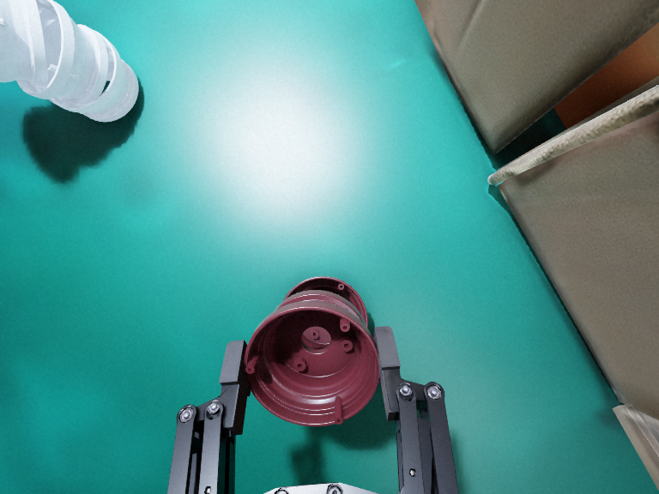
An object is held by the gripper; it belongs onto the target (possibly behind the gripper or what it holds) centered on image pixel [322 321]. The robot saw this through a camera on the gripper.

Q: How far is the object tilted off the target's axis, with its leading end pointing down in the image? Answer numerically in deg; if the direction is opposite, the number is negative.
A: -16
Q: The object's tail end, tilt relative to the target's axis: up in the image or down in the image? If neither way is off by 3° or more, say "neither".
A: Down
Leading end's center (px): (316, 336)
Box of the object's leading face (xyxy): [267, 289, 367, 380]
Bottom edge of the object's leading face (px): (317, 380)
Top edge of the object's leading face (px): (315, 289)
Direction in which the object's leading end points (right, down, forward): [0.04, -0.23, 0.97]
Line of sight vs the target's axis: 13°
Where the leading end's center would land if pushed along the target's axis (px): (321, 321)
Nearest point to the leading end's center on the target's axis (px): (317, 336)
